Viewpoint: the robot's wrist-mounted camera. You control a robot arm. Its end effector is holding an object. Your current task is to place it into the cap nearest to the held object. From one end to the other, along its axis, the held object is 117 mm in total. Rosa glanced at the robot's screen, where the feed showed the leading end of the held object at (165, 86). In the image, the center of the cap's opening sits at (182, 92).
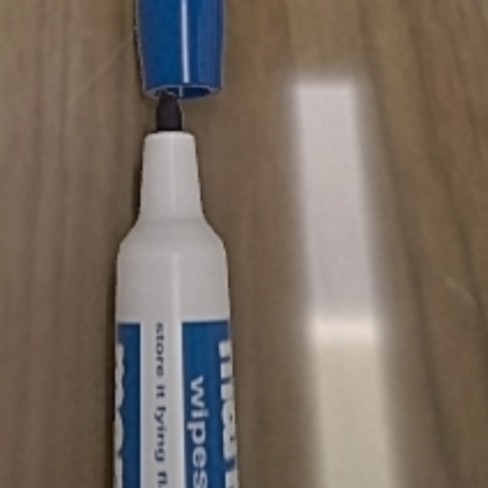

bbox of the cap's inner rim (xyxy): [155, 86, 210, 98]
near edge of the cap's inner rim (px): (182, 86)
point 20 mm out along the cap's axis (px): (185, 206)
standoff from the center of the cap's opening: 1 mm
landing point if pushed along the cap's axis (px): (165, 82)
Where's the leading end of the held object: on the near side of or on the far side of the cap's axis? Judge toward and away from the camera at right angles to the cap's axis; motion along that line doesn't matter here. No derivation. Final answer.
near side
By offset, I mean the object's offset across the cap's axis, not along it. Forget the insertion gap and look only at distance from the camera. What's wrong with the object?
Too close to the camera.
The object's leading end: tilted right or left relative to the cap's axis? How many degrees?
0°
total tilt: 0°
